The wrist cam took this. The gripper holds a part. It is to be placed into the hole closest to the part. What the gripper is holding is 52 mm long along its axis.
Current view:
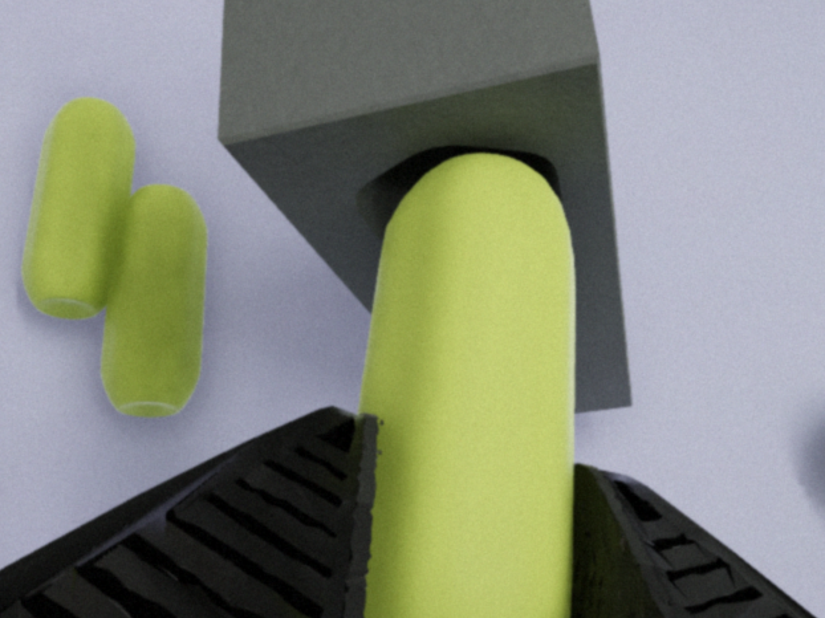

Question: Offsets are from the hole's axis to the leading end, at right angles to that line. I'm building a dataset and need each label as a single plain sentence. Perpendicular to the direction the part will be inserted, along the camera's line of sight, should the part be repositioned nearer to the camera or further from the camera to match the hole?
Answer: It should be repositioned further from the camera.

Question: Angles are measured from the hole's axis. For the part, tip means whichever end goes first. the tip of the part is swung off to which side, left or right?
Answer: right

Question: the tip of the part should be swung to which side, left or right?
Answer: left

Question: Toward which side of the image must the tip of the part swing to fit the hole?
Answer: Left

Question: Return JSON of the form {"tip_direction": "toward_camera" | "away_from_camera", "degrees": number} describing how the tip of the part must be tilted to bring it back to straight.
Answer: {"tip_direction": "toward_camera", "degrees": 7}

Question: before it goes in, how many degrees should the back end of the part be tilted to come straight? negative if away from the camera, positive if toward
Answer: -7°

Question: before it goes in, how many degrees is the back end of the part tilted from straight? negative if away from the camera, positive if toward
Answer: +7°

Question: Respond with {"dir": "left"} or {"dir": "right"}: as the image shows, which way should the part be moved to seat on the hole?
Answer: {"dir": "left"}

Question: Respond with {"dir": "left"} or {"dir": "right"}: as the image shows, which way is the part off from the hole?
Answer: {"dir": "right"}
